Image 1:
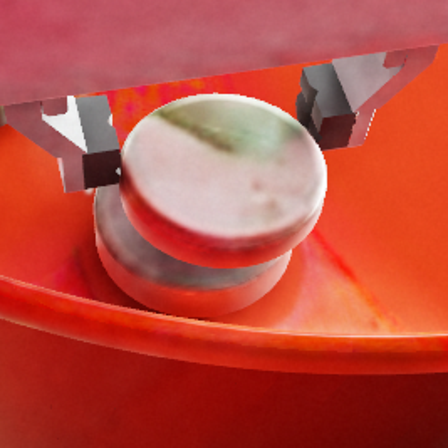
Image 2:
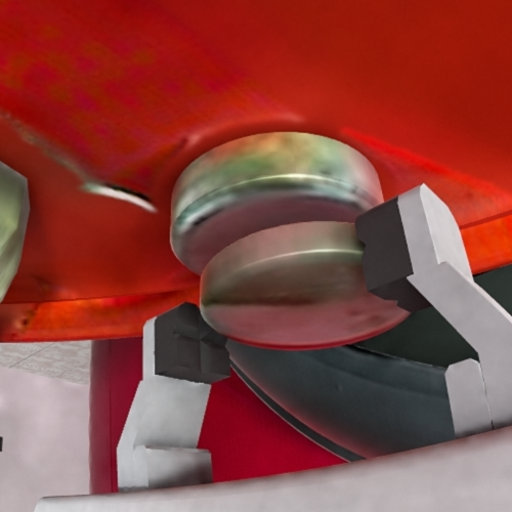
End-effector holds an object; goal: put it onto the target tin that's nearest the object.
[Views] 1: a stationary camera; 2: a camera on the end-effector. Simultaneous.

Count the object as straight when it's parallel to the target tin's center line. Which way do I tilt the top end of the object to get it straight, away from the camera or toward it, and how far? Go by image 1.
Toward the camera, 3 degrees
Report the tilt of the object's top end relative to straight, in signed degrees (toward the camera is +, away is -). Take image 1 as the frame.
-3°
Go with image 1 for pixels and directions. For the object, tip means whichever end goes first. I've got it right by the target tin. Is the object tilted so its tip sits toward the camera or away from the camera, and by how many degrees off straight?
Tip toward the camera, 3°
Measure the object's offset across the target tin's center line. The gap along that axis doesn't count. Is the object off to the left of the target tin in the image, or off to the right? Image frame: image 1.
It's off to the right.
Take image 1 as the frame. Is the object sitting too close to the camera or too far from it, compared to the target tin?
Too close
